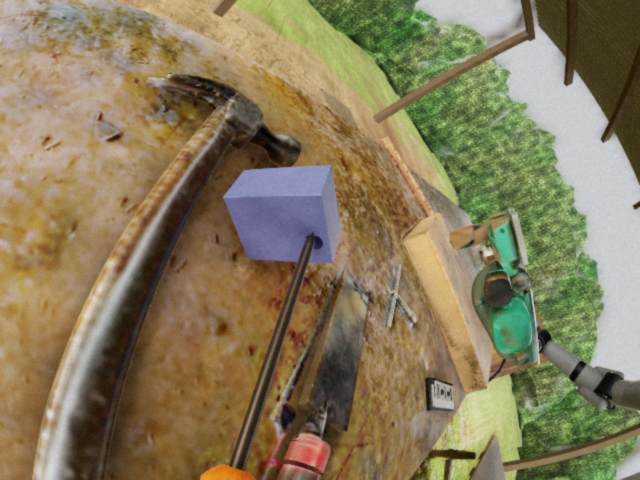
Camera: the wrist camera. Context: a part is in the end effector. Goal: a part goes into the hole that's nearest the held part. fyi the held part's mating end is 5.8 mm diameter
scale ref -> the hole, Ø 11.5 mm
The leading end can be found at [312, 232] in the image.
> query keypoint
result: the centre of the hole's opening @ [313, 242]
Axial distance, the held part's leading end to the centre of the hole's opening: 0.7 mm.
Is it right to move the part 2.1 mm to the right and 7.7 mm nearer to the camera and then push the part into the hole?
Not yet. That move goes the wrong way. Shift the part 2.1 mm to the right and 7.7 mm further from the camera. Then slide it straight in.
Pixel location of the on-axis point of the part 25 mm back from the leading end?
[302, 264]
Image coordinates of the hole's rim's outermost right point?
[322, 245]
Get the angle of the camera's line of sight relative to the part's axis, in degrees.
43
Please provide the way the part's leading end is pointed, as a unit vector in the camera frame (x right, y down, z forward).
[0.20, -0.67, 0.72]
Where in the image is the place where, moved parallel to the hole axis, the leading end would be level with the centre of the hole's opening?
[313, 232]
